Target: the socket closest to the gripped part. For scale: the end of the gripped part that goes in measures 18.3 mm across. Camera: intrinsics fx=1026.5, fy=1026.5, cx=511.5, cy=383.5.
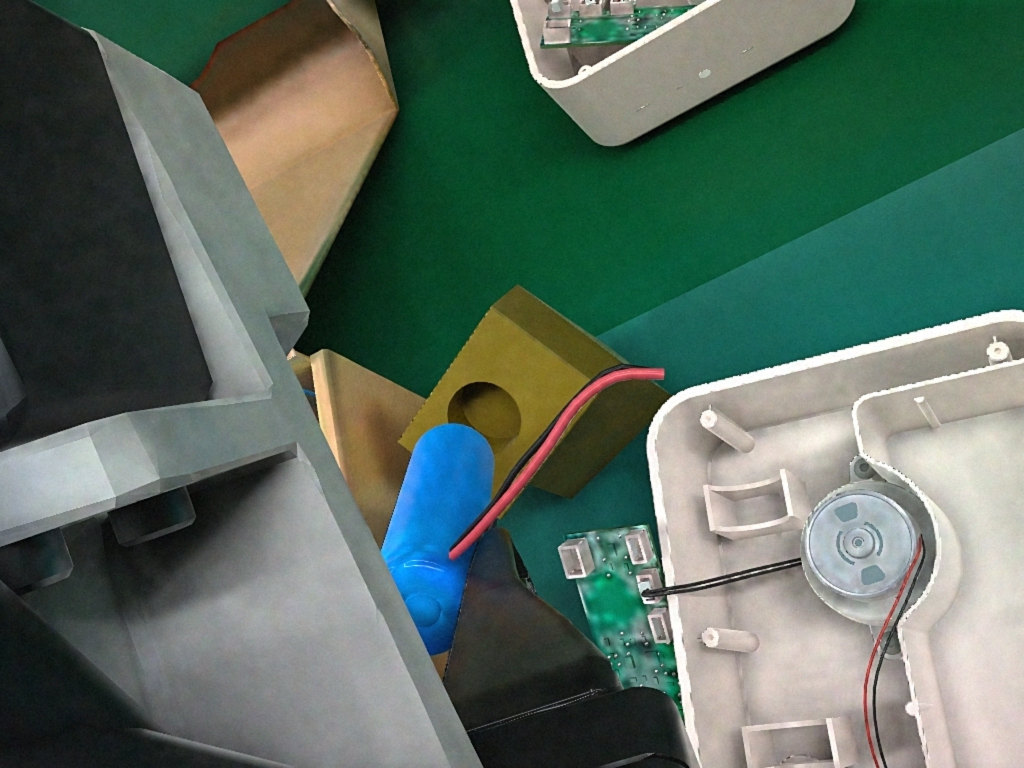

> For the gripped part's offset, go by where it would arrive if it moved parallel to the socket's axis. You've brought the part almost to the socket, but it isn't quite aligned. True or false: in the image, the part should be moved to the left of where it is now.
True

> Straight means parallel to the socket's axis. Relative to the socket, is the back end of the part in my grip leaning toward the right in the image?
Yes

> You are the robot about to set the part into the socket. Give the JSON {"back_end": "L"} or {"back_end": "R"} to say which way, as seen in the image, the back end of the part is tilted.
{"back_end": "R"}

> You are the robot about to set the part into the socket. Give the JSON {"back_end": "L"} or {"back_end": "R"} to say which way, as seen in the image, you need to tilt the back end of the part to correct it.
{"back_end": "L"}
